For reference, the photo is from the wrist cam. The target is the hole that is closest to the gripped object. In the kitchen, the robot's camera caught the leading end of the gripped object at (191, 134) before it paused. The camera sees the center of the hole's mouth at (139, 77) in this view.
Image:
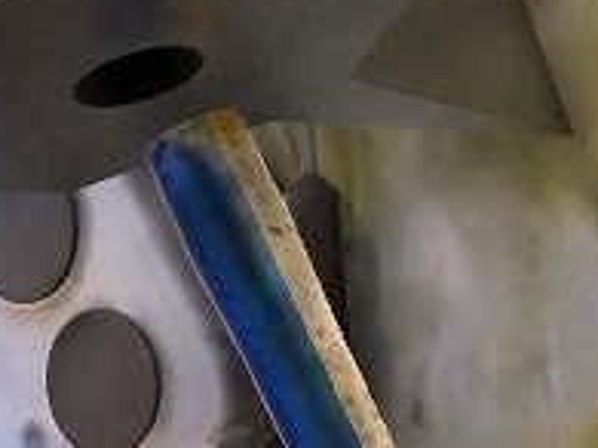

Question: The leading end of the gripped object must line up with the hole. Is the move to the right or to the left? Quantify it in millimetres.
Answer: Left, 2.4 mm

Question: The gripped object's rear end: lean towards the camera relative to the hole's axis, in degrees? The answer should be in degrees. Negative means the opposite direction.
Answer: -3

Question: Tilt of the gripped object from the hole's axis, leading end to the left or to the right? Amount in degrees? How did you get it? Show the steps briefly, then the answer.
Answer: Leading end at (191, 134)
20 mm back along its center line: (301, 366)
If it were straight, that would be at (272, 376)
The difference has a component of 31.3 px to the right
At about 13.26 px/mm, that's 31.3 / 13.26 = 2.4 mm
Its rear end leans asin(2.4 / 20) = 7° that way, so its leading end points to the left
Answer: Left, 7°

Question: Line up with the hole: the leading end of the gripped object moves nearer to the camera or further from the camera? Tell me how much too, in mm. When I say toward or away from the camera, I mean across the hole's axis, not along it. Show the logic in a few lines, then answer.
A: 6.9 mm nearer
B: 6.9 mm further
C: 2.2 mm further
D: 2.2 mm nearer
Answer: Leading end at (191, 134), hole at (139, 77)
Gap along the axis ≈ 3.1 mm
Pushed straight in, it lands at (179, 98)
Its miss has a component of 32.2 px further from the camera
Scale that way ≈ 4.66 px/mm
Offset = 32.2 / 4.66 = 6.9 mm
Answer: A

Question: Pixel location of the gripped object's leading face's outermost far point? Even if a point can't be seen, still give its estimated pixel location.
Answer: (195, 147)

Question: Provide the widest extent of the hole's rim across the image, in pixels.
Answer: 137 px

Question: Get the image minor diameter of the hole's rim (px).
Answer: 49 px

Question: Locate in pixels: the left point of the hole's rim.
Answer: (72, 97)

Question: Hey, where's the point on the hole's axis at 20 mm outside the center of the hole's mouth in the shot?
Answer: (222, 330)

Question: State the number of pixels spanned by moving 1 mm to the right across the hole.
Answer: 13.7

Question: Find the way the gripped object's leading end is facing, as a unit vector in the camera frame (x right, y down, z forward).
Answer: [-0.43, -0.89, 0.10]

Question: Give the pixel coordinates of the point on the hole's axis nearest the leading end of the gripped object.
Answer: (151, 115)

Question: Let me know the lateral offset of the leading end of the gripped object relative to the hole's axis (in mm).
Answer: 7.3 mm
